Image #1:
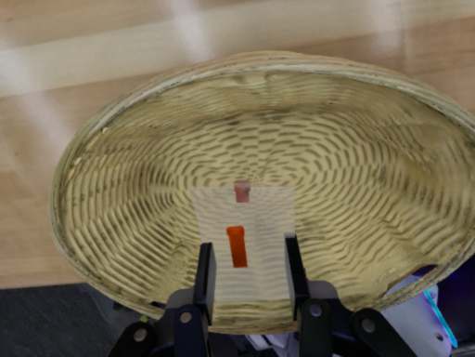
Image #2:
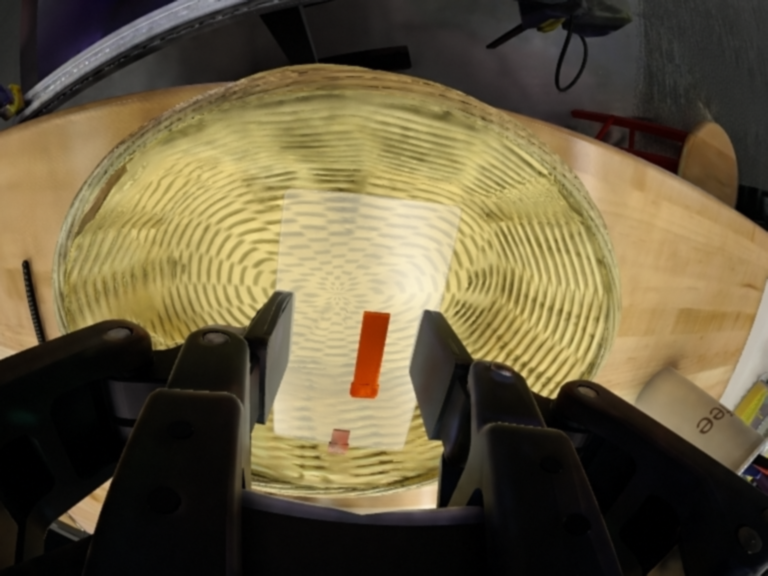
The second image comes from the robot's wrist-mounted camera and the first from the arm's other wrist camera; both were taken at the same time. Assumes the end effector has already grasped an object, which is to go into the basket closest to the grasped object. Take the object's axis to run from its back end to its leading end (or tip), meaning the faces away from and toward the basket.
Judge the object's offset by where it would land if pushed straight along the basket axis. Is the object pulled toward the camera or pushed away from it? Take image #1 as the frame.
pushed
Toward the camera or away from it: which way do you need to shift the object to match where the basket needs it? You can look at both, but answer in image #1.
Toward
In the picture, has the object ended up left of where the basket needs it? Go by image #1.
Yes
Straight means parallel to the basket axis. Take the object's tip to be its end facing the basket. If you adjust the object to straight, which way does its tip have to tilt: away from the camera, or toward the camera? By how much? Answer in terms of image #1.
Away from the camera, 5.0 degrees
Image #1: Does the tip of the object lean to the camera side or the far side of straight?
It leans to the camera side, by 5.0°.
